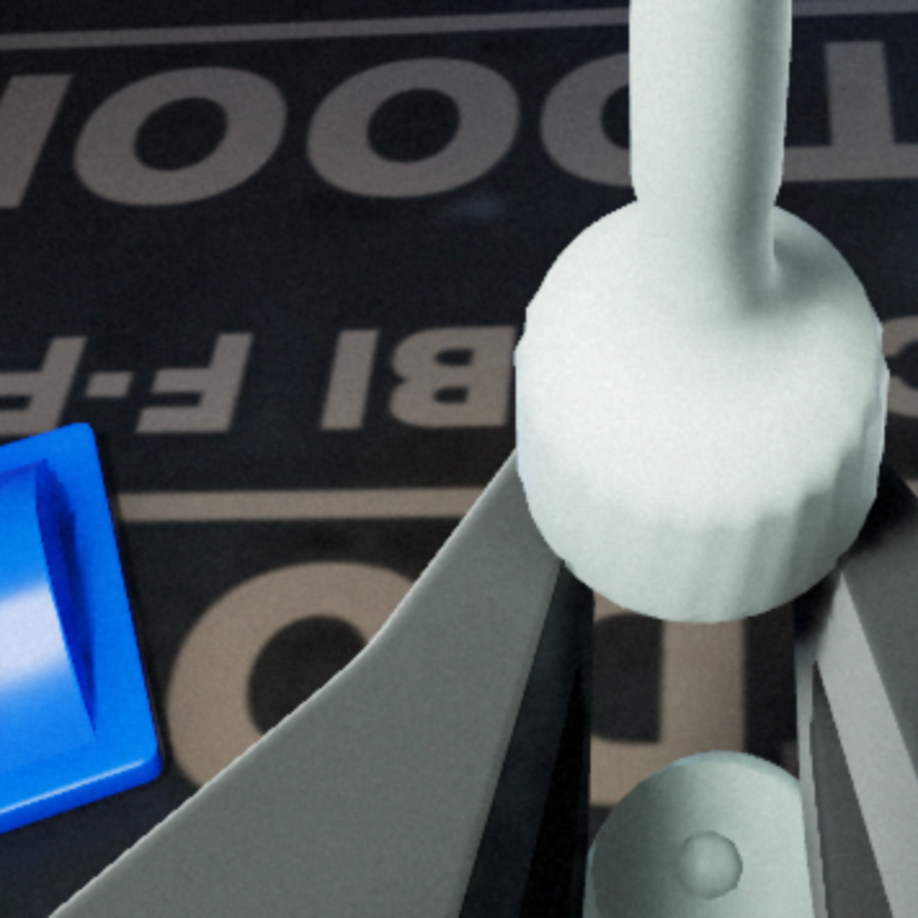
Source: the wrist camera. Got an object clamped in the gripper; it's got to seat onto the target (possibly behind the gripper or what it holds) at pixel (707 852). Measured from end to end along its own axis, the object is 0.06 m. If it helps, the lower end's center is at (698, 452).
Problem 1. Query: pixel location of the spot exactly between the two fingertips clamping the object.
(693, 492)

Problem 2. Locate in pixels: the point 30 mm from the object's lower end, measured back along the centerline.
(708, 110)

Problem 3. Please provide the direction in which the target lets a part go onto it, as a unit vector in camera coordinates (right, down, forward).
[0.08, 0.74, 0.67]

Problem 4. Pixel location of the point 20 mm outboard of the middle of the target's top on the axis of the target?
(691, 649)

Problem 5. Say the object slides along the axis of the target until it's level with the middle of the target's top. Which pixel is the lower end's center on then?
(717, 736)

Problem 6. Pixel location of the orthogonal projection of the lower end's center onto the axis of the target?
(684, 573)

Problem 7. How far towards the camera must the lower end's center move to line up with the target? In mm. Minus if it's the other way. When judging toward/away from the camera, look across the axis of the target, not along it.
7.4

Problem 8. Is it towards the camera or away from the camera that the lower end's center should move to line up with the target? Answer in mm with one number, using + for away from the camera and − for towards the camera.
-7.4

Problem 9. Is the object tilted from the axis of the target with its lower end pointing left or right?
left

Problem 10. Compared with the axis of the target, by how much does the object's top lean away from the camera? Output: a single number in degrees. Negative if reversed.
-16

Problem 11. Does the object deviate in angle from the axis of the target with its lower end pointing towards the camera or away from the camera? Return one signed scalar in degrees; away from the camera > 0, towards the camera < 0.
16

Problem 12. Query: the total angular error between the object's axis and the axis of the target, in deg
16°
